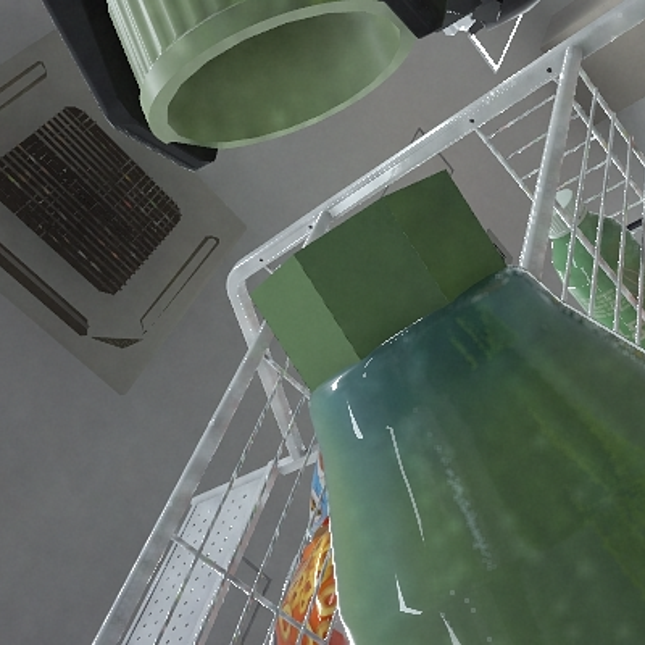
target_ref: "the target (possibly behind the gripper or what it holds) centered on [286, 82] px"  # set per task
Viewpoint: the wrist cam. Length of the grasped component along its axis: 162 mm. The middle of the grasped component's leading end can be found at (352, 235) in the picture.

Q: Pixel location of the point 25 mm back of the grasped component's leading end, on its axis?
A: (472, 422)
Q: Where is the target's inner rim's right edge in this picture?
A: (400, 34)
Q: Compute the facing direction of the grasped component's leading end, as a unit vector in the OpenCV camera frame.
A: [-0.54, -0.84, 0.00]
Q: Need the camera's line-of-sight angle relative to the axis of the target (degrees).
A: 67
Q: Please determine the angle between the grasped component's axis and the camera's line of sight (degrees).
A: 82
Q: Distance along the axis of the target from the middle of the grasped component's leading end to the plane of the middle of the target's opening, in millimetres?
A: 19.4 mm
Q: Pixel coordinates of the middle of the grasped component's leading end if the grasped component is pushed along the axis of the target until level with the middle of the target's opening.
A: (285, 82)
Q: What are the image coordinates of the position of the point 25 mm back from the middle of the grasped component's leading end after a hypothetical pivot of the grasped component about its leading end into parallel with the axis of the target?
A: (440, 440)
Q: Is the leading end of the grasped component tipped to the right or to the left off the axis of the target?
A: Left
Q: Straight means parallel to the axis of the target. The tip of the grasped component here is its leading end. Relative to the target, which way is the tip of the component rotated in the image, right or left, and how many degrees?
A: Left, 9 degrees
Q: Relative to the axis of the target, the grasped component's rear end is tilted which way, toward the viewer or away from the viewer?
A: Away
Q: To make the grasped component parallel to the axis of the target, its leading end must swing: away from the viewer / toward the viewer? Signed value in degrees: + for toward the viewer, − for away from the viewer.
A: -4
